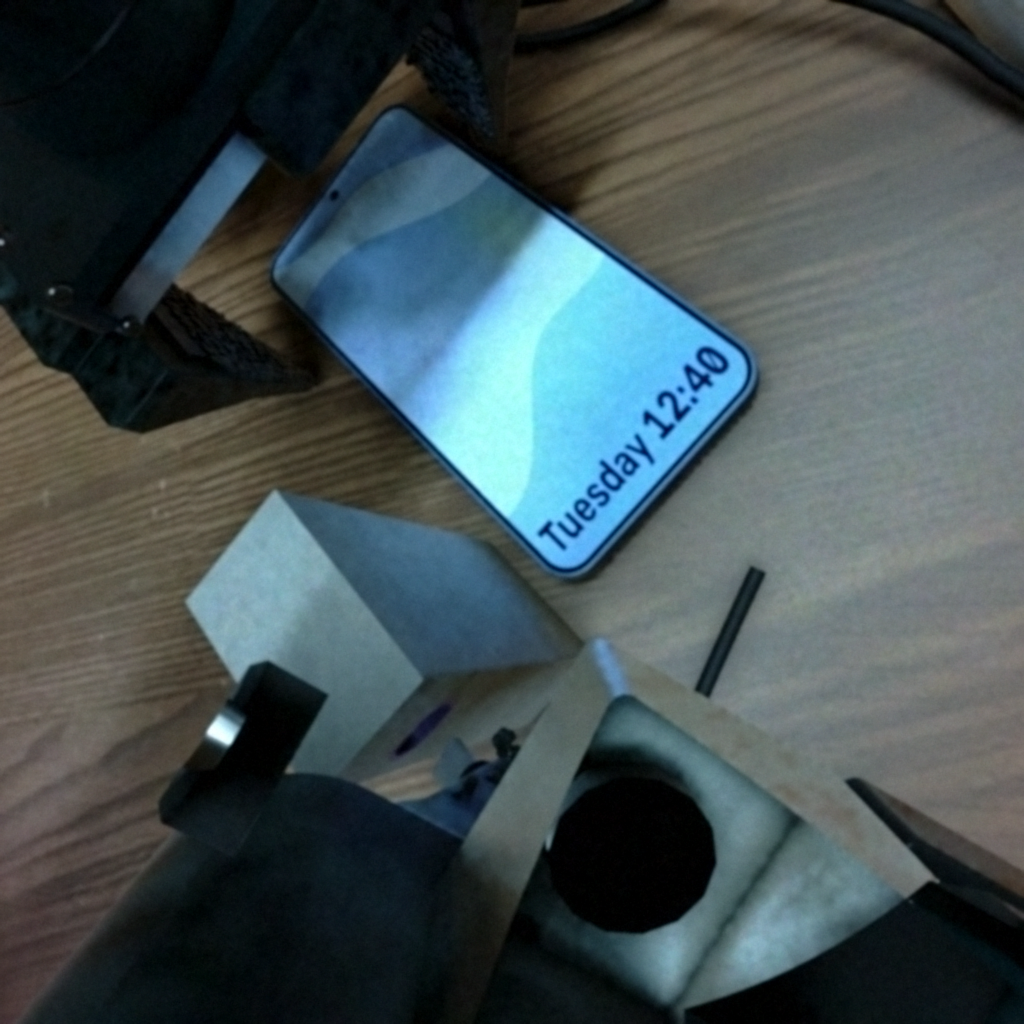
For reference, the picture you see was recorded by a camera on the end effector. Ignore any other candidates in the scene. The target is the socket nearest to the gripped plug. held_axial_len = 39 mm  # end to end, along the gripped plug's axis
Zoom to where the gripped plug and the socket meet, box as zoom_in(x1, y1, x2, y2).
zoom_in(370, 670, 510, 810)
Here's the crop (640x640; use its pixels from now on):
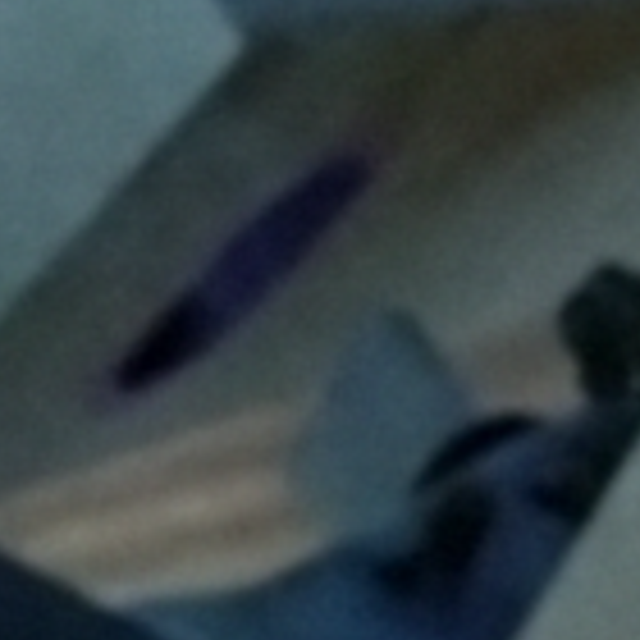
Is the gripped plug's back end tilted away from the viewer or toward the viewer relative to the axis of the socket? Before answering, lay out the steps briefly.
If it were straight, the gripped plug would be seen about 78° from end-on
It's seen about 53° from end-on
Its back end leans 78 - 53 = 25° toward the viewer, so its leading end points away from the viewer
Final answer: toward
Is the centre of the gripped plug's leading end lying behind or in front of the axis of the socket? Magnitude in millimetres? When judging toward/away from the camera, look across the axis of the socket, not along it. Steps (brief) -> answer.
Leading end at [344, 393], socket at [243, 274]
Gap along the axis ≈ 6.0 mm
Pushed straight in, it lands at [251, 270]
Its miss has a component of 2.4 px away from the viewer
Scale that way ≈ 6.57 px/mm
Offset = 2.4 / 6.57 = 0.4 mm
Final answer: behind, 0.4 mm
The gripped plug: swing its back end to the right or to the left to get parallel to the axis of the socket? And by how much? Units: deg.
right, 1°
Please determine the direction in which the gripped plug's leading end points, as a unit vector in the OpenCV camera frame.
[-0.55, -0.41, 0.73]
